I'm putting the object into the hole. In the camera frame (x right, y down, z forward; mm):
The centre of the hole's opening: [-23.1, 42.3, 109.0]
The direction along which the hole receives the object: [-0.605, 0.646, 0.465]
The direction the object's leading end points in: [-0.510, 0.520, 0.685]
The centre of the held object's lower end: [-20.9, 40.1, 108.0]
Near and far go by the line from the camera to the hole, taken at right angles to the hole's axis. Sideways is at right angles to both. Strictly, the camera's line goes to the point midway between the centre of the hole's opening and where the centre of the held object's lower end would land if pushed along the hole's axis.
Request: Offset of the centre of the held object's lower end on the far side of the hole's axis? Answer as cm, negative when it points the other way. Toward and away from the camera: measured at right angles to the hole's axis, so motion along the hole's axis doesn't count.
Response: 0.1

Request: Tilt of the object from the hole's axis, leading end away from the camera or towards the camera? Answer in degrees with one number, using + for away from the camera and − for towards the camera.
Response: 15

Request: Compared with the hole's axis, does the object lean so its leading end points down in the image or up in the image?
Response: Up
